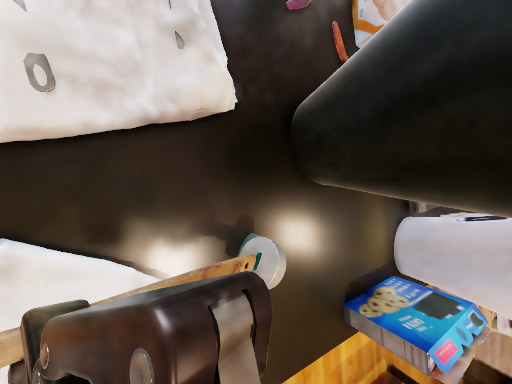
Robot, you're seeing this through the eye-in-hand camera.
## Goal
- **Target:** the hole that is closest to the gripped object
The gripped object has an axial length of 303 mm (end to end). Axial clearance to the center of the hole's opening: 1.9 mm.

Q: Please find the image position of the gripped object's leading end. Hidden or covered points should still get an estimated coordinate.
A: (253,261)

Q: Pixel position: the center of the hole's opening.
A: (256,261)

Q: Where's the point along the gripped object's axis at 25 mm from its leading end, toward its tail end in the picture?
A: (242,265)

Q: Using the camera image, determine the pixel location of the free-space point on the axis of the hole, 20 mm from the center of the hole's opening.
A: (246,258)

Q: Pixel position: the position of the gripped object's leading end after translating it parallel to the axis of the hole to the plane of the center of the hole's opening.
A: (254,261)

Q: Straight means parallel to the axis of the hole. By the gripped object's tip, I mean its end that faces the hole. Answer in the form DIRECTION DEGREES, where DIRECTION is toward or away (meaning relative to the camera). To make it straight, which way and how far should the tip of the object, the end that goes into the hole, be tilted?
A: toward 10

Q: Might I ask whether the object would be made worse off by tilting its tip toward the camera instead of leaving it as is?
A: No

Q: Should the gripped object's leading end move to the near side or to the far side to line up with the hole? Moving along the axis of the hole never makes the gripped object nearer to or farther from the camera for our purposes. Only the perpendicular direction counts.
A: Near side

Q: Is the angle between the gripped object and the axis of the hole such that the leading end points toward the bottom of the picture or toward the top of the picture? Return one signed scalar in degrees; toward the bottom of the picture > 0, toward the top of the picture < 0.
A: -17
